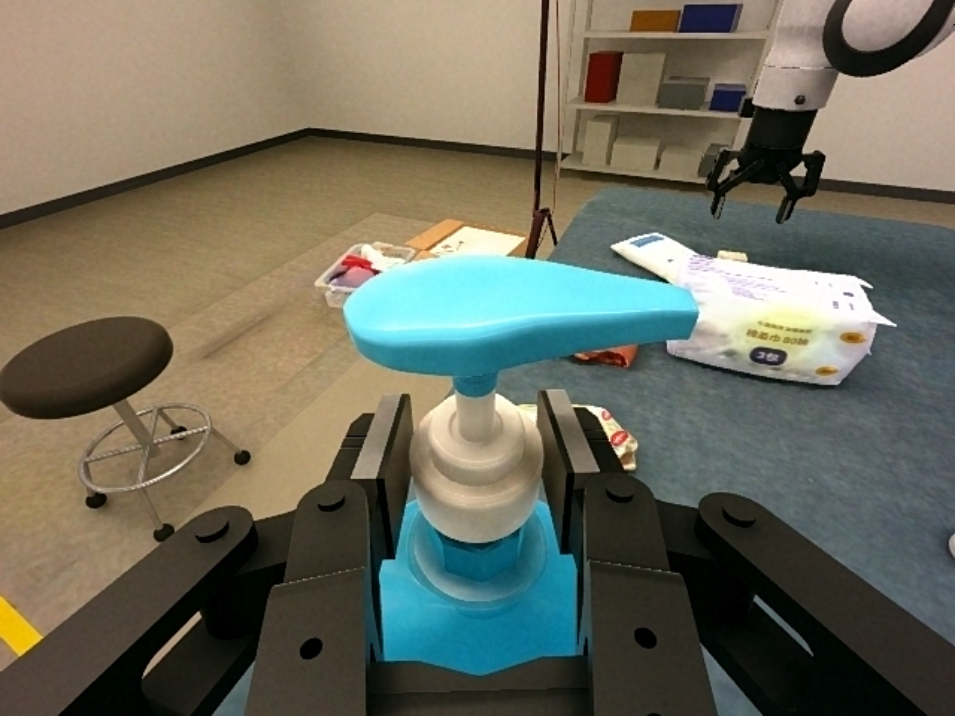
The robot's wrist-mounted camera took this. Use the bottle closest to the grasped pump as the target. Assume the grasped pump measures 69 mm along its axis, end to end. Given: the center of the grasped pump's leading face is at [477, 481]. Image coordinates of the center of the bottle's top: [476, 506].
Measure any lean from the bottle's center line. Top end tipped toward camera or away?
toward
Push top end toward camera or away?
away
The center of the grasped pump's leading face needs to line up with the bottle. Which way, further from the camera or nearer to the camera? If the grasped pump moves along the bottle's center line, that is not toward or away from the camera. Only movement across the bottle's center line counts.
nearer
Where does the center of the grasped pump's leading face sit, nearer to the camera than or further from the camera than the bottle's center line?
further
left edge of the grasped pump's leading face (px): [415, 483]
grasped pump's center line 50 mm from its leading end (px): [474, 358]
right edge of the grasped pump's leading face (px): [538, 479]
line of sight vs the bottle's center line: 33°
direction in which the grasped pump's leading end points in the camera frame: [0.01, 0.71, 0.71]
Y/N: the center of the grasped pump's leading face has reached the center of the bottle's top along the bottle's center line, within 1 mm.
no
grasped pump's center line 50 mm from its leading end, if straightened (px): [473, 340]
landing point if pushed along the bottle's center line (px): [477, 499]
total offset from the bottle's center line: 2 mm
